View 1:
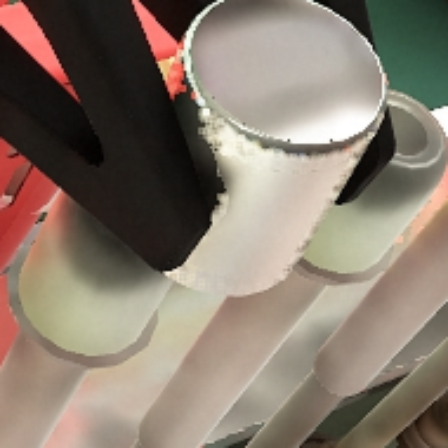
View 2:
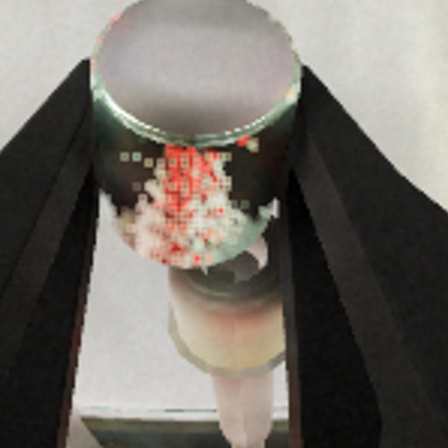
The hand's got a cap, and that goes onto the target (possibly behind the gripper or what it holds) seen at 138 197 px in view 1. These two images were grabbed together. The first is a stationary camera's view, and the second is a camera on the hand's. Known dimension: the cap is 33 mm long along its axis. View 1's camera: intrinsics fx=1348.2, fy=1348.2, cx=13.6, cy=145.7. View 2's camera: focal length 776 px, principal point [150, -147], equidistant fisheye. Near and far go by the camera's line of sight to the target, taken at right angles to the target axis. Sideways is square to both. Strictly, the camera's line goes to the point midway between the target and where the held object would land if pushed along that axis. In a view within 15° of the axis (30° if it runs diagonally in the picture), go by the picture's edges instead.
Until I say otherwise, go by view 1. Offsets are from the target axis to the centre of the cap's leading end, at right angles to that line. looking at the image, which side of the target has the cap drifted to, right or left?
right

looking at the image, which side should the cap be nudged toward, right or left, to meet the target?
left

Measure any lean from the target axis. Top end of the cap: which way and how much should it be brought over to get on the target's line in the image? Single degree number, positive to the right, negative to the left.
4°

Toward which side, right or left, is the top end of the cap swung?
left

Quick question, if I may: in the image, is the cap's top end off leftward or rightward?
It is off 4° leftward.

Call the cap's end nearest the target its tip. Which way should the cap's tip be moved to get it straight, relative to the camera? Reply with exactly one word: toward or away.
toward
